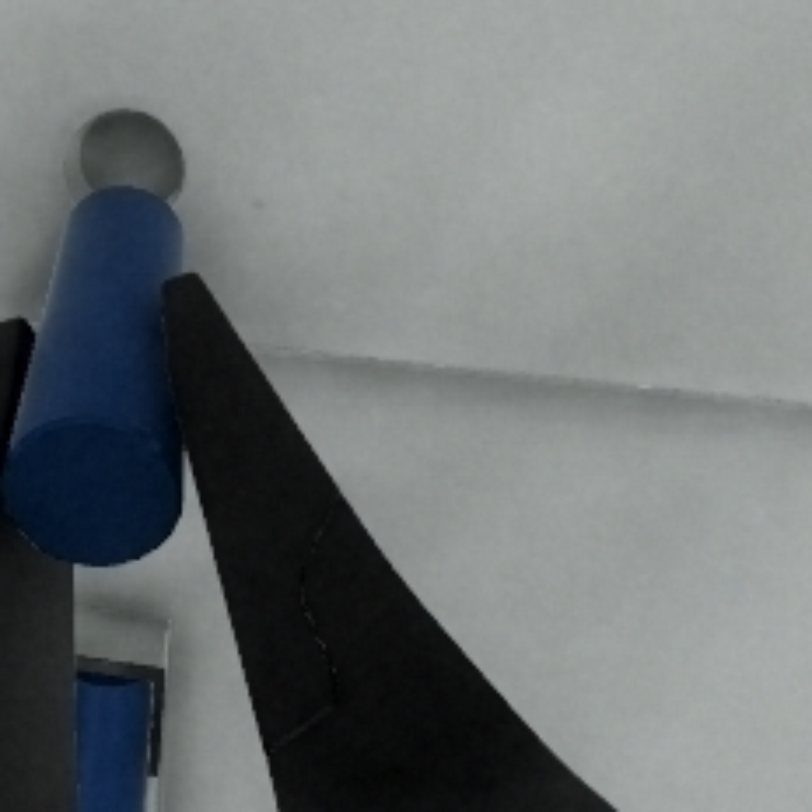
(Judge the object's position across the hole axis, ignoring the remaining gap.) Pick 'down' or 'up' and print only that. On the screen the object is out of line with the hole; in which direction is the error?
down

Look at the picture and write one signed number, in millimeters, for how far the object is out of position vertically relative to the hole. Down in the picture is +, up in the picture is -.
+8.3 mm

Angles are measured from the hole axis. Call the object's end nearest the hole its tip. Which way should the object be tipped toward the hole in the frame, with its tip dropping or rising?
dropping

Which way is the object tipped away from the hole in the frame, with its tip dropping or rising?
rising

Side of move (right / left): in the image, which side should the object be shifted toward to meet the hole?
Left

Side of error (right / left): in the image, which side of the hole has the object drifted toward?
Right

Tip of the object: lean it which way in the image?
Right

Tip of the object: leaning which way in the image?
Left

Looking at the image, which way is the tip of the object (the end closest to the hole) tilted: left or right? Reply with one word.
left
